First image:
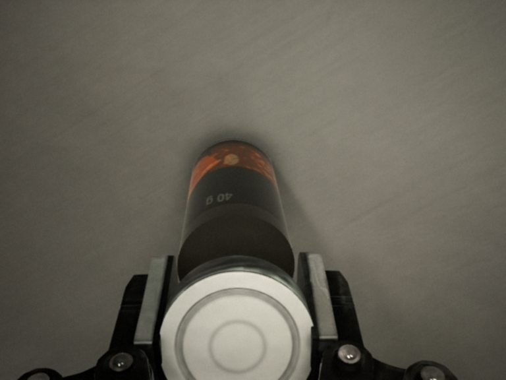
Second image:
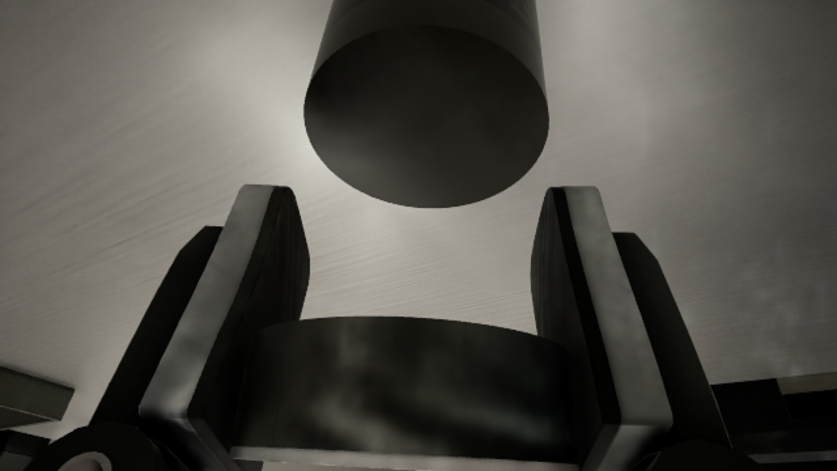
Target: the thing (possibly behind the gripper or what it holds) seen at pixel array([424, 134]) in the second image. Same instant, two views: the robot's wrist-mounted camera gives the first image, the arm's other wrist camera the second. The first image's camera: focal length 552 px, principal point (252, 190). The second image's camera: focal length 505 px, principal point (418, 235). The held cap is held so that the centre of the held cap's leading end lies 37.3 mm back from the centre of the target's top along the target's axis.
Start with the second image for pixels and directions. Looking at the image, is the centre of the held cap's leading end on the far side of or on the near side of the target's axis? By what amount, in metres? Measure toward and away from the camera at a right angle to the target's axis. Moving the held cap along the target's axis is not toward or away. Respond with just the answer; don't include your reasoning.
0.0035 m to the far side

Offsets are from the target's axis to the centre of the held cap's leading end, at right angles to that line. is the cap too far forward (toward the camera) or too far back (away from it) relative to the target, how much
too far back, 3.5 mm

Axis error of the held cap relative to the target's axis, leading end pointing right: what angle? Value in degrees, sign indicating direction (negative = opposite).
-1

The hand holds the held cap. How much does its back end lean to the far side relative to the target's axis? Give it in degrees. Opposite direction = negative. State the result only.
10

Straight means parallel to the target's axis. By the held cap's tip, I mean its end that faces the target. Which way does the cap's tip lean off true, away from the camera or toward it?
Toward
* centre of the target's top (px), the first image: (236, 267)
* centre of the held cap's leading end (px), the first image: (237, 325)
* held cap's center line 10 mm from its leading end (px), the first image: (237, 342)
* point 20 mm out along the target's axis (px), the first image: (237, 300)
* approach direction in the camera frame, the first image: [-0.04, -0.38, 0.93]
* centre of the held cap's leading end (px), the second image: (410, 357)
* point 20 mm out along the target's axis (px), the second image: (417, 233)
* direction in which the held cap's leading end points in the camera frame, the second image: [0.05, -0.91, 0.41]
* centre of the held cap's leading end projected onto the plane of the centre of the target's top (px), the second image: (426, 149)
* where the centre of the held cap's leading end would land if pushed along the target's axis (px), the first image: (235, 258)

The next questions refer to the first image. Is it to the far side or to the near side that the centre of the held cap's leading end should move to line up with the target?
far side

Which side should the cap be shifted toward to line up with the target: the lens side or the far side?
the far side
